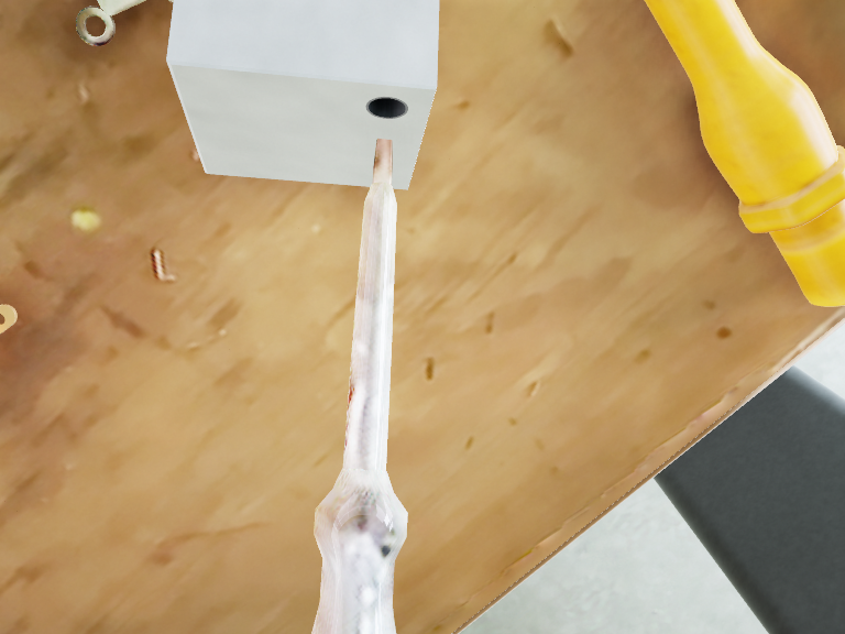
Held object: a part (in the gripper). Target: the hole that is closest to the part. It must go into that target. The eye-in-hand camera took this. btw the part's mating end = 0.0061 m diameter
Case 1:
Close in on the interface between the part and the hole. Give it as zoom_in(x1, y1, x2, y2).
zoom_in(280, 40, 560, 320)
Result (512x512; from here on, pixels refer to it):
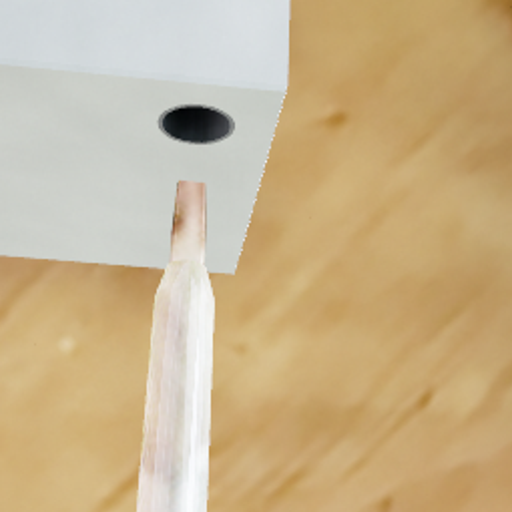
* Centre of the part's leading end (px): (191, 182)
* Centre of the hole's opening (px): (196, 124)
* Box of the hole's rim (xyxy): [162, 106, 230, 142]
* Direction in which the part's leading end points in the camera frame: [0.04, -0.97, 0.24]
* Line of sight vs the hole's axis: 60.8°
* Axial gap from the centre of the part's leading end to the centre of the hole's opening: 9.0 mm
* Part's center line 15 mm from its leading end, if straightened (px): (184, 335)
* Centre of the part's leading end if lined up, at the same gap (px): (192, 209)
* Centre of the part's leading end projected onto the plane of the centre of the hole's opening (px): (195, 95)
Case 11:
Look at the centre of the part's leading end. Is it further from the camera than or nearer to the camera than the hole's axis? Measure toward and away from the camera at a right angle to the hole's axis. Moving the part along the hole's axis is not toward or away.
Nearer
